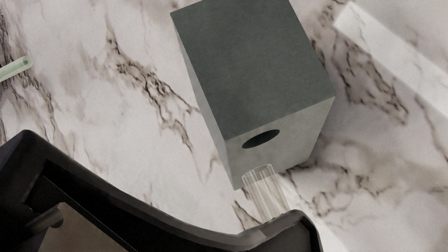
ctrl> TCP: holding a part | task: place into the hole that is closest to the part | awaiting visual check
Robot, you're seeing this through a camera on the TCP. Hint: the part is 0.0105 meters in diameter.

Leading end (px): (256, 170)
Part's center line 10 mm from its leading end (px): (268, 198)
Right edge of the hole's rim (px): (279, 130)
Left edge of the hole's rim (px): (241, 147)
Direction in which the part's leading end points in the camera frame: [-0.39, -0.88, 0.27]
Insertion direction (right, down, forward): [-0.38, -0.88, 0.29]
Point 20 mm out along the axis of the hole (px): (285, 194)
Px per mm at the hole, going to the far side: 0.7
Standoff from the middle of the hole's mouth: 9.1 mm
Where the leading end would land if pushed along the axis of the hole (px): (245, 145)

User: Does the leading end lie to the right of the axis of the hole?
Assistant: No
